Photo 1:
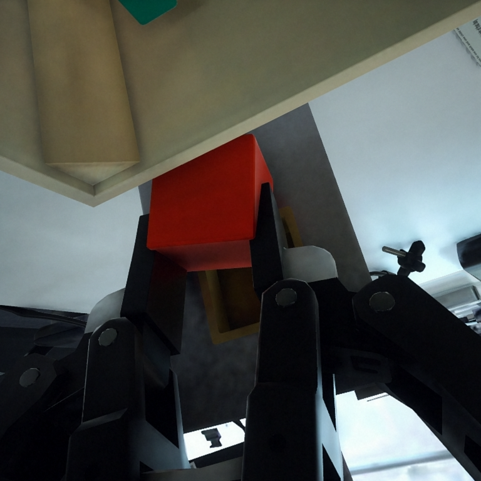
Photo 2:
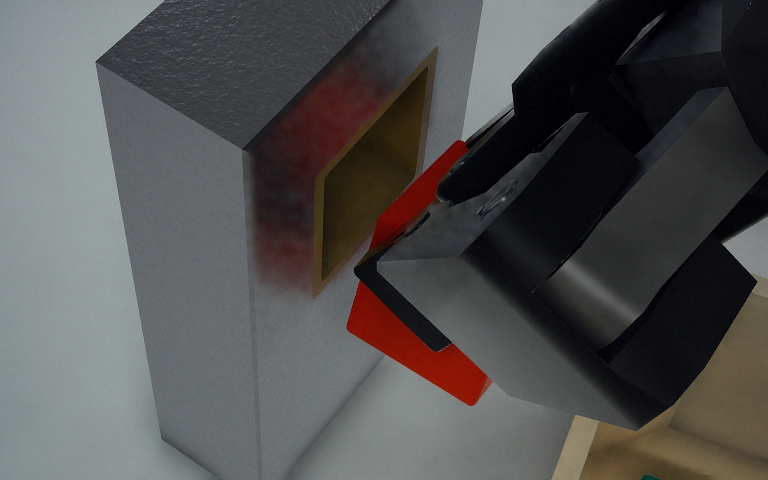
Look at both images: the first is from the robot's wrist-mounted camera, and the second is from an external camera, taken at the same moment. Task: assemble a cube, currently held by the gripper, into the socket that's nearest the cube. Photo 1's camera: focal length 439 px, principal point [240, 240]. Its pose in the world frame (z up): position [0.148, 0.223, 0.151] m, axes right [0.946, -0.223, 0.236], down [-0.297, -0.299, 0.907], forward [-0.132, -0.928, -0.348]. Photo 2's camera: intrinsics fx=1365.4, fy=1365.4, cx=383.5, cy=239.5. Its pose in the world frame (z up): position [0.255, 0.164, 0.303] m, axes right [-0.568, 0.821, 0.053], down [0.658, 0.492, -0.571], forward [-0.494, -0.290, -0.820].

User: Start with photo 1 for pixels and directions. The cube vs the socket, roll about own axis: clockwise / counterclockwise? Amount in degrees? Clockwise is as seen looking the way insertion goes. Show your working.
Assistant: Across its leading end, its midline runs from [187, 228] to [274, 221]
Matched to the socket, that would run from [187, 238] to [272, 211]
So it's rolled about 14° clockwise
Answer: clockwise, 14°
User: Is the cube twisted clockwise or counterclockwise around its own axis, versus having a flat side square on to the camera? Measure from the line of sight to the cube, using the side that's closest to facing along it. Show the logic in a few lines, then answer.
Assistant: Across its leading end, its midline runs from [187, 228] to [274, 221]
Square to the camera, that would run from [193, 252] to [265, 197]
So it's rolled about 36° clockwise
Answer: clockwise
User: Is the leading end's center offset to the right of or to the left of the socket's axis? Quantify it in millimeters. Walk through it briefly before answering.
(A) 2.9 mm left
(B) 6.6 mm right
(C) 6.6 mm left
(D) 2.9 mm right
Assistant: Leading end at [229, 225], socket at [252, 273]
Gap along the axis ≈ 5.1 mm
Pushed straight in, it lands at [233, 230]
Its miss has a component of 19.6 px left
Scale that way ≈ 2.96 px/mm
Offset = 19.6 / 2.96 = 6.6 mm
Answer: C
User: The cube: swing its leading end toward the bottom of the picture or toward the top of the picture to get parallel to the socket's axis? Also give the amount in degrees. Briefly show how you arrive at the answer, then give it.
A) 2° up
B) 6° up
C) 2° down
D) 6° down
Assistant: Leading end at [229, 225]
20 mm back along its center line: [210, 200]
If it were straight, that would be at [212, 201]
The difference has a component of 1.9 px toward the top of the picture
At about 3.25 px/mm, that's 1.9 / 3.25 = 0.6 mm
Its rear end leans asin(0.6 / 20) = 2° that way, so its leading end points toward the bottom of the picture
Answer: A
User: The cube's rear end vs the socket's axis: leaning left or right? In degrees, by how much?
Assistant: left, 2°
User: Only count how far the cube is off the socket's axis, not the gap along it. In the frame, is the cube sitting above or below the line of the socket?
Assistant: Above
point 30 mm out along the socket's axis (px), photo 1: [230, 246]
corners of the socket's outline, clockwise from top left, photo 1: [198, 242], [284, 215], [312, 307], [219, 333]
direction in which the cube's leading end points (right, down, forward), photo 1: [0.25, 0.32, 0.91]
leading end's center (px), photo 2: [400, 233]
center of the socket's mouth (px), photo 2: [373, 176]
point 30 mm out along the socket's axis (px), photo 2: [517, 260]
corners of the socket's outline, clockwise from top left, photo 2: [428, 64], [415, 176], [321, 283], [324, 176]
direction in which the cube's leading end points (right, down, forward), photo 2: [-0.83, -0.50, 0.25]
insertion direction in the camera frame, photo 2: [-0.82, -0.49, 0.29]
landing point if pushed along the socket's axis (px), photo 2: [377, 220]
